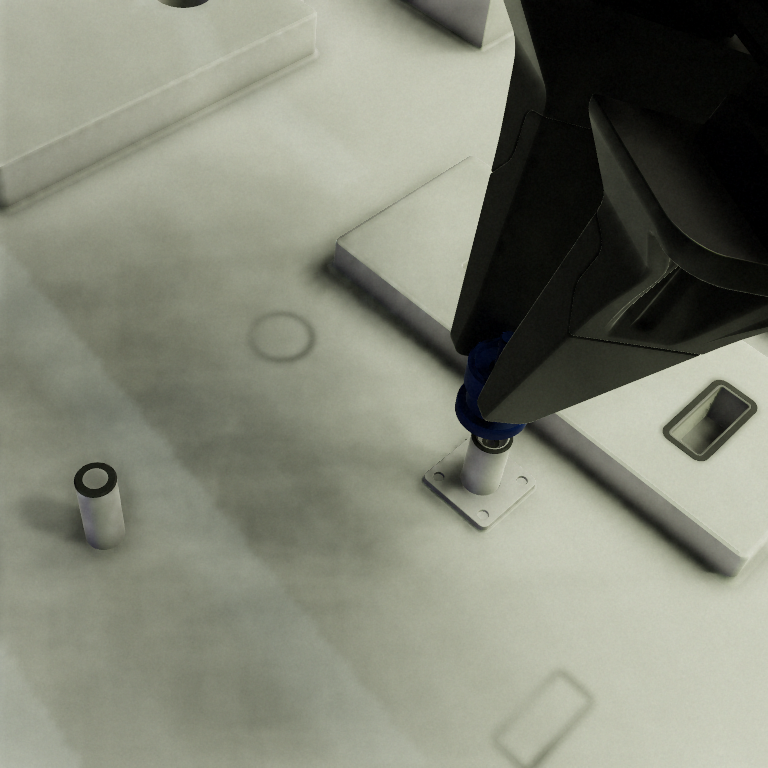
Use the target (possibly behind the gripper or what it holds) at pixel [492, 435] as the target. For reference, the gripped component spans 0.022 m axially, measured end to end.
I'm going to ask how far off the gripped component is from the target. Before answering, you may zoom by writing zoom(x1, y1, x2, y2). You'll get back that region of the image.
zoom(380, 290, 560, 470)
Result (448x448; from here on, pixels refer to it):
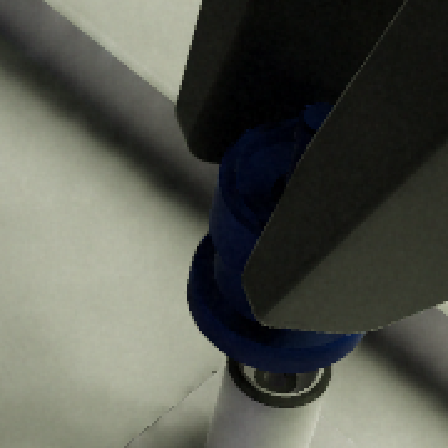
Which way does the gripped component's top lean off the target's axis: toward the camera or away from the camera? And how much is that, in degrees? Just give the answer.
away, 0.2°
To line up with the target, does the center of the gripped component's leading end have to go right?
yes
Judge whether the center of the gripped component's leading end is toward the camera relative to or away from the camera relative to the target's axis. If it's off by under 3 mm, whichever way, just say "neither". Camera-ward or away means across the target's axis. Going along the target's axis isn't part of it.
neither
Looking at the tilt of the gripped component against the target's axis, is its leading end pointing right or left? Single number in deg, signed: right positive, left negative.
0.6
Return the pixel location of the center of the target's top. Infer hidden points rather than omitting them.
(280, 360)
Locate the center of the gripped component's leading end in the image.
(277, 303)
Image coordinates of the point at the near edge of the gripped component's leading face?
(257, 373)
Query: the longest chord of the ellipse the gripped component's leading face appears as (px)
185 px
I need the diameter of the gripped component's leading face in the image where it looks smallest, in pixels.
142 px
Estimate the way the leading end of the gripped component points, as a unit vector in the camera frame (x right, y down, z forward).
[-0.08, 0.63, 0.77]
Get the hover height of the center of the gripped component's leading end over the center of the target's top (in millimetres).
6.1 mm
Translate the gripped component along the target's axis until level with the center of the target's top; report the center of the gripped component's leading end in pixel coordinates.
(264, 349)
